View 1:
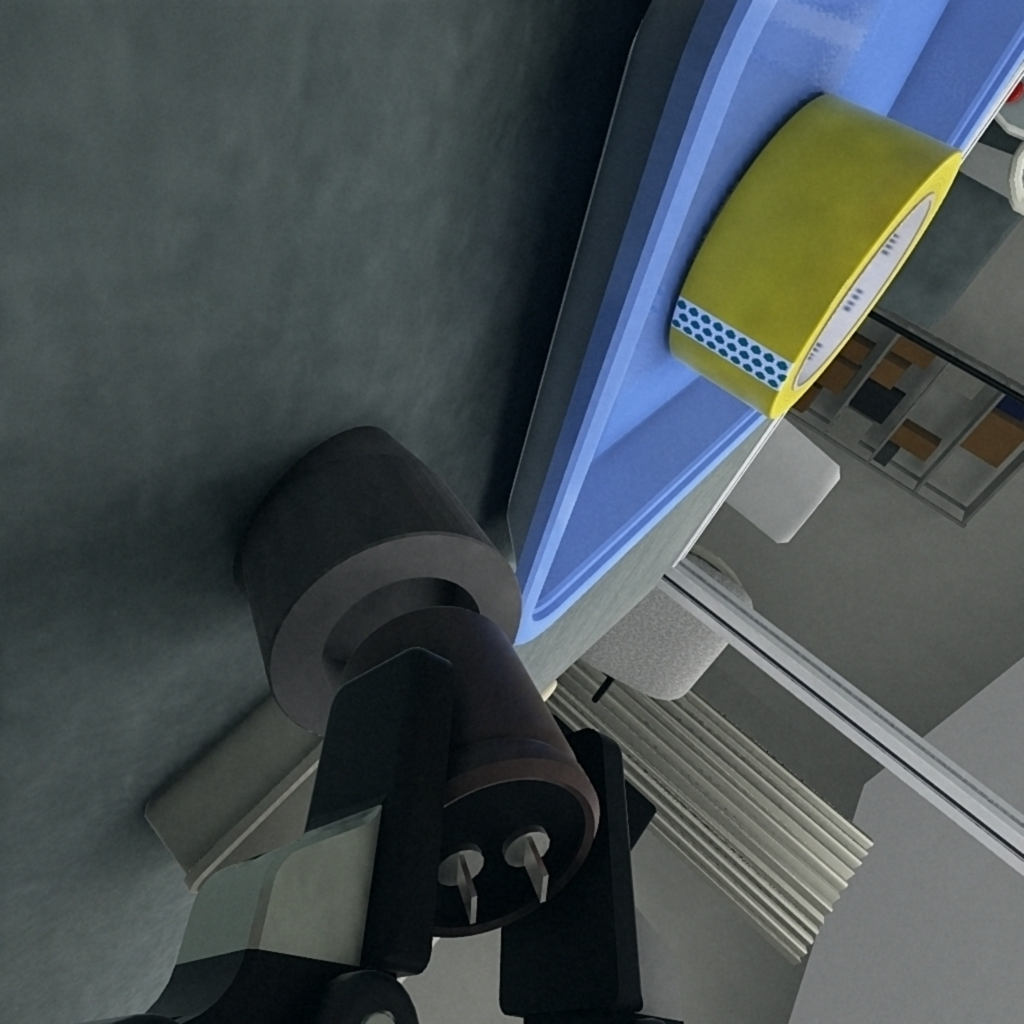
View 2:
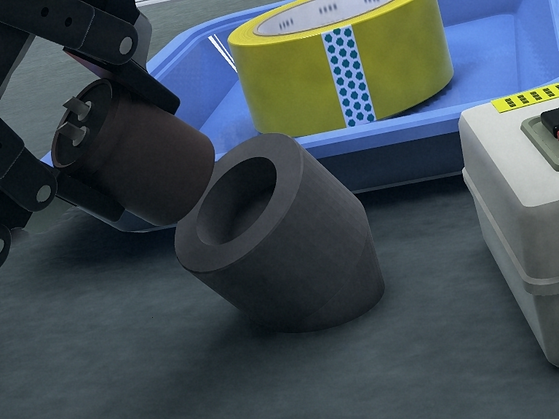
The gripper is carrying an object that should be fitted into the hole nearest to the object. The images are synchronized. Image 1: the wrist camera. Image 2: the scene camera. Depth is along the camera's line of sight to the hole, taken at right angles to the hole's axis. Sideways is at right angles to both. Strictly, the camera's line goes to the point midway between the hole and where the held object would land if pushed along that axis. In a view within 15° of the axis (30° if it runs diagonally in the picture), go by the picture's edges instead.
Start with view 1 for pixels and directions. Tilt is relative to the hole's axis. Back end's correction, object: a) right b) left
a
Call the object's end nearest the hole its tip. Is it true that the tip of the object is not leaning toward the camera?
Yes
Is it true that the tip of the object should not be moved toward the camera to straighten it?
No
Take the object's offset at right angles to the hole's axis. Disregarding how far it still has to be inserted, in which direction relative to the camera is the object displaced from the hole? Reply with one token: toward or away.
toward
